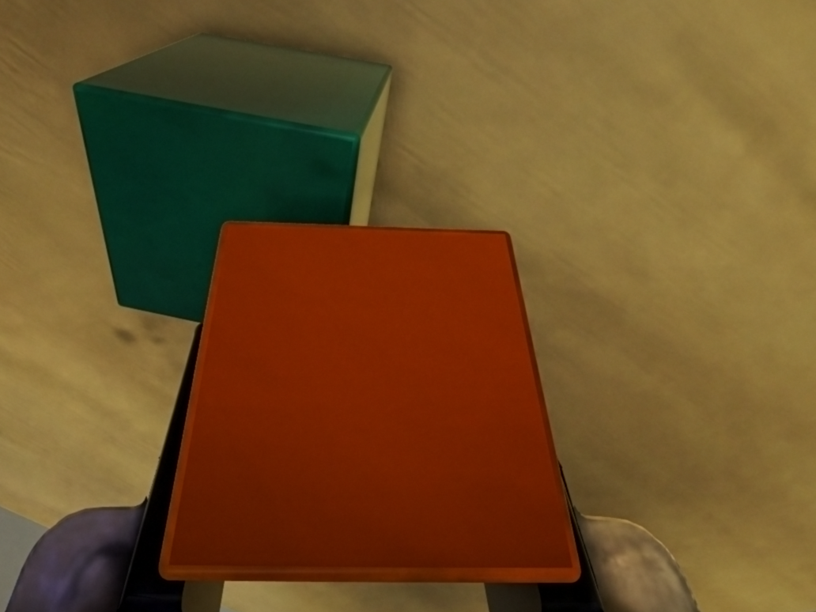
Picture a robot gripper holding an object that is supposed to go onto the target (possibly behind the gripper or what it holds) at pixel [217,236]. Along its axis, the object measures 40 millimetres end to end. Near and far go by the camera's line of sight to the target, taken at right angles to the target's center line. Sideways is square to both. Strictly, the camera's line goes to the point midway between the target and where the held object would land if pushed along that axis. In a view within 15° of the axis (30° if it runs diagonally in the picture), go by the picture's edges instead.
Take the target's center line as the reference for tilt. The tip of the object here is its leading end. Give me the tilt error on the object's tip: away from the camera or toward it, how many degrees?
Toward the camera, 17.6°

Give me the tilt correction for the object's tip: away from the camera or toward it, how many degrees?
Away from the camera, 17.6°

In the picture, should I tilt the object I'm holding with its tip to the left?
No

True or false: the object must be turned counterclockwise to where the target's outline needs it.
False

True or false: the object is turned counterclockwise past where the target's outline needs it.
True

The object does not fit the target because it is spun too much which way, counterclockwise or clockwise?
counterclockwise

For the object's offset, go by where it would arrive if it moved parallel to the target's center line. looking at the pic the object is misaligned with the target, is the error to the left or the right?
to the right
